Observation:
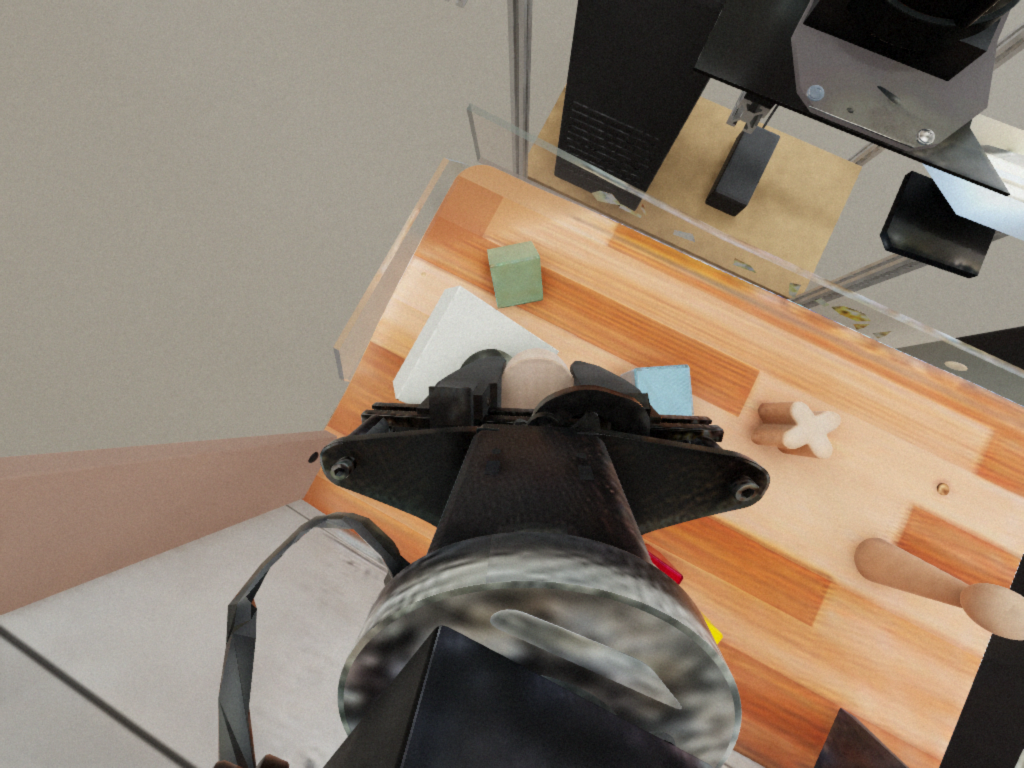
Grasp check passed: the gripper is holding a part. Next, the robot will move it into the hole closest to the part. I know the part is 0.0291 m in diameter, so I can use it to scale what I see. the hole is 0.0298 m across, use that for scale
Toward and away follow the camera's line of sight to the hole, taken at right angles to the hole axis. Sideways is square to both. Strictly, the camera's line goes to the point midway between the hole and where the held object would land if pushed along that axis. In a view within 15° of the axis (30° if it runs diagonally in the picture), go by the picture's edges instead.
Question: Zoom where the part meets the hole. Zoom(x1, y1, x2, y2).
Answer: zoom(470, 260, 680, 470)
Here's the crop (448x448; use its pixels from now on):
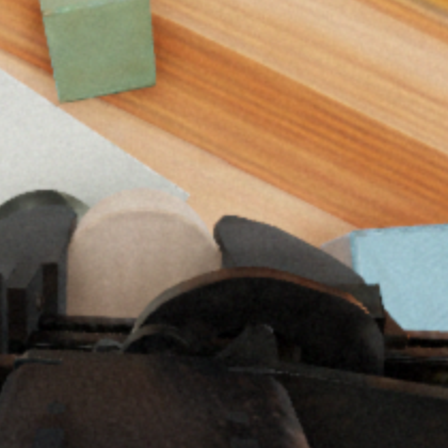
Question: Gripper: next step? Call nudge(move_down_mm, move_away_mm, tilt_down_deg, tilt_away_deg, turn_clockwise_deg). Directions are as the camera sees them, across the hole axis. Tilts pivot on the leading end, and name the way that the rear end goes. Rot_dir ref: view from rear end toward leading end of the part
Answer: nudge(10.4, -14.6, -12, 22, 0)
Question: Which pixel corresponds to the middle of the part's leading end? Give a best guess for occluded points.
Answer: (140, 259)
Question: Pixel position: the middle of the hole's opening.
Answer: (42, 262)
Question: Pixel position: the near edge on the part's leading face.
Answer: (81, 218)
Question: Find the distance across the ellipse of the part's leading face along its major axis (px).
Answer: 145 px
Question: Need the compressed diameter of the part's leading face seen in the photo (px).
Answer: 140 px
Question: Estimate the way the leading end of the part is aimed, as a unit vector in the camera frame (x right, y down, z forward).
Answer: [0.06, -0.21, 0.98]
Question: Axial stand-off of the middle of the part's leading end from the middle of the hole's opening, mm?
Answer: 9.1 mm
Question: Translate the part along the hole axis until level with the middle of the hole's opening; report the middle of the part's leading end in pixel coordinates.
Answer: (122, 250)
